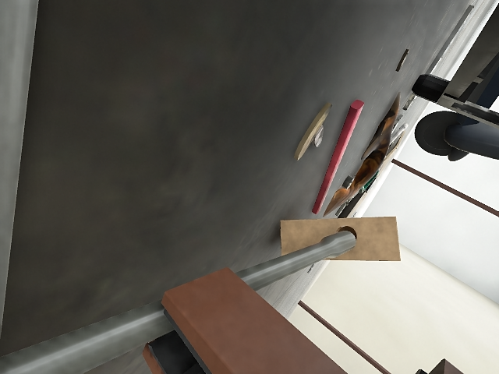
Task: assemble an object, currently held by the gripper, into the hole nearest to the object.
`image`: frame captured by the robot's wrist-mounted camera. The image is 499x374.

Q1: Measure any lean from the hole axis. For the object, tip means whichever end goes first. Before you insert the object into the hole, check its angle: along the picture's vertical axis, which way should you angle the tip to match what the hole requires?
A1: Down
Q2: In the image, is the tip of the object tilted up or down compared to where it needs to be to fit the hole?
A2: up
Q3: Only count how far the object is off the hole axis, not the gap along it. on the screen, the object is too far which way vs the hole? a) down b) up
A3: a
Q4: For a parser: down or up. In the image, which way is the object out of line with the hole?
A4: down
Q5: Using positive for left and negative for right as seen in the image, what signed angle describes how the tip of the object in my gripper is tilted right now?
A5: -20°
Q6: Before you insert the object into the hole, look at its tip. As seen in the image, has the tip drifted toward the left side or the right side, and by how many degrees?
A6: The right side, 20 degrees
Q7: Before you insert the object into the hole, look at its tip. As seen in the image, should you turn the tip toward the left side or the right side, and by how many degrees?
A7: The left side, 20 degrees
